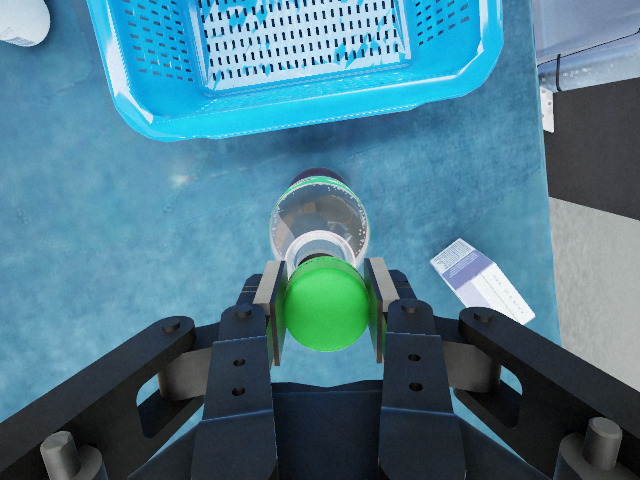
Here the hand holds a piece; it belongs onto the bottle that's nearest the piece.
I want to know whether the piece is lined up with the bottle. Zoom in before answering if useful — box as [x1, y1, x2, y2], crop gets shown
[270, 220, 400, 350]
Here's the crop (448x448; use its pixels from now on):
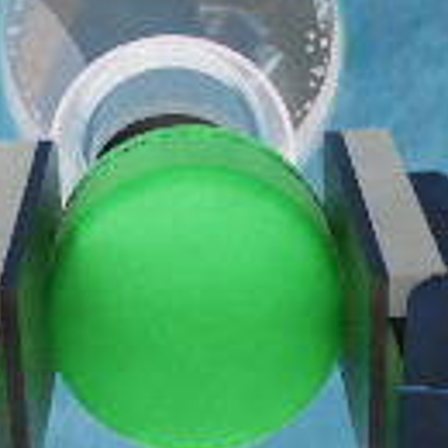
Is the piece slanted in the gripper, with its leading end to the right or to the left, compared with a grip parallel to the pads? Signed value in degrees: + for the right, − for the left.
-1
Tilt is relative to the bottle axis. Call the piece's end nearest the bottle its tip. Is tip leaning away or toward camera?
away
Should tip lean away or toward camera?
toward
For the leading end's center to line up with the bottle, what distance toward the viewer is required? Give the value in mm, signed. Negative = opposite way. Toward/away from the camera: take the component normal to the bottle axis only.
-0.1
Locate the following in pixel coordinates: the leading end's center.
(193, 262)
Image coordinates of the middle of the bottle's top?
(172, 198)
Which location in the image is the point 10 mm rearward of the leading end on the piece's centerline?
(194, 294)
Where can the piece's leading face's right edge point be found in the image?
(334, 257)
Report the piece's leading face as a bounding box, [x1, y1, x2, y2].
[52, 125, 334, 394]
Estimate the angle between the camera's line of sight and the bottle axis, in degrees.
19°
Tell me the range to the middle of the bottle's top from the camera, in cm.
17.5 cm
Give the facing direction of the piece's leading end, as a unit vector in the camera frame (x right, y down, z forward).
[0.00, -0.19, 0.98]
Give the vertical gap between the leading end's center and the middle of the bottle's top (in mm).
21.4 mm
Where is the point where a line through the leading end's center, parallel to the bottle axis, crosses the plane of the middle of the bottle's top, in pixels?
(189, 196)
